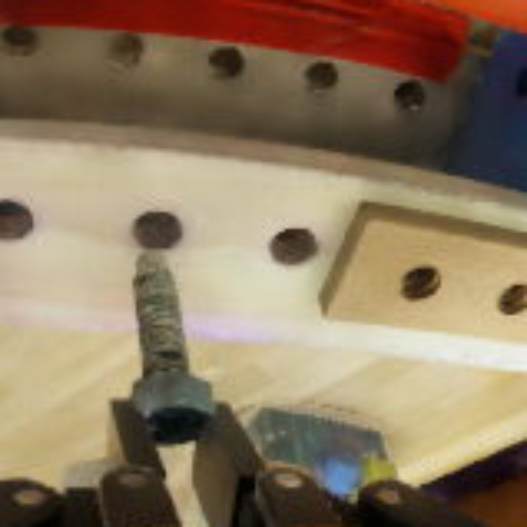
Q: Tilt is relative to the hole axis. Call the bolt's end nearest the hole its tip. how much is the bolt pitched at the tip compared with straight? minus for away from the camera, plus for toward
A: +5°
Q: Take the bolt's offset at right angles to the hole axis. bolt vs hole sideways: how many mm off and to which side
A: 2.3 mm, left
